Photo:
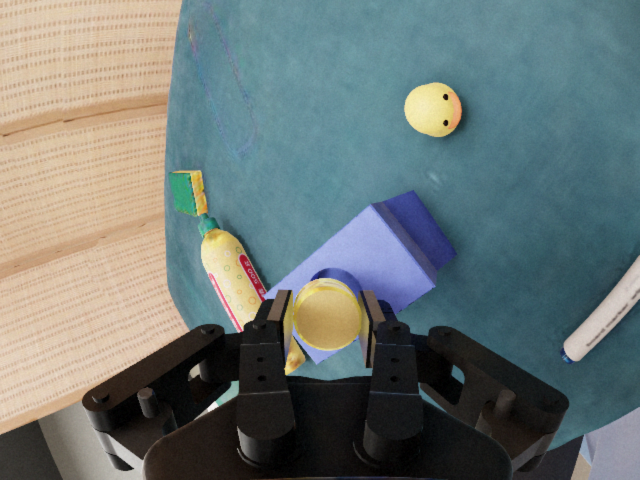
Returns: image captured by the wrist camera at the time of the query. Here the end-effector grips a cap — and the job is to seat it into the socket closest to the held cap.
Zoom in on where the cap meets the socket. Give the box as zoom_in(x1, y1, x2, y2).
zoom_in(260, 230, 380, 350)
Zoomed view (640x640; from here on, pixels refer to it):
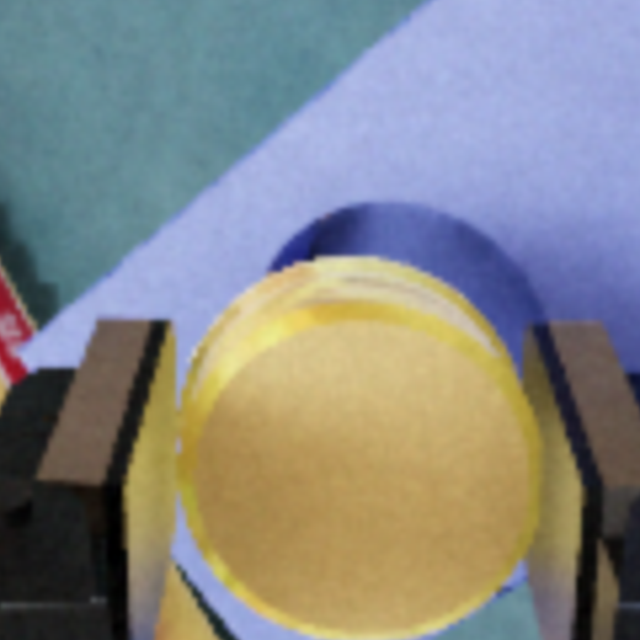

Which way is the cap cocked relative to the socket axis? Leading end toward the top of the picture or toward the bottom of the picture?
Down

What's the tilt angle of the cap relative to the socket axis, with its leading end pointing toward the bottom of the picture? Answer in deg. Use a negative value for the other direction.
+9

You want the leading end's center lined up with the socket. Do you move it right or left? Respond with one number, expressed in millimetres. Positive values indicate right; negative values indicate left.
-2.4

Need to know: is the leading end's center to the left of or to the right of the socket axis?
Right

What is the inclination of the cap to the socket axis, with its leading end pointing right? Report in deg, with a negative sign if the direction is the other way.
-21

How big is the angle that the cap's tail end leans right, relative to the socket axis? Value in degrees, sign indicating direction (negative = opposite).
+21

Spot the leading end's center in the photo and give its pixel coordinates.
(351, 422)

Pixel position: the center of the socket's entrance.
(398, 354)

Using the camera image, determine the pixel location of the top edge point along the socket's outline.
(400, 199)

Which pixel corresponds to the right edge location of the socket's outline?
(555, 372)

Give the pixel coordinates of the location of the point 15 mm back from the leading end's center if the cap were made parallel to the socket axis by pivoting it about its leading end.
(292, 478)

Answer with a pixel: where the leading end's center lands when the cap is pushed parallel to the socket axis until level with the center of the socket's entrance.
(419, 355)
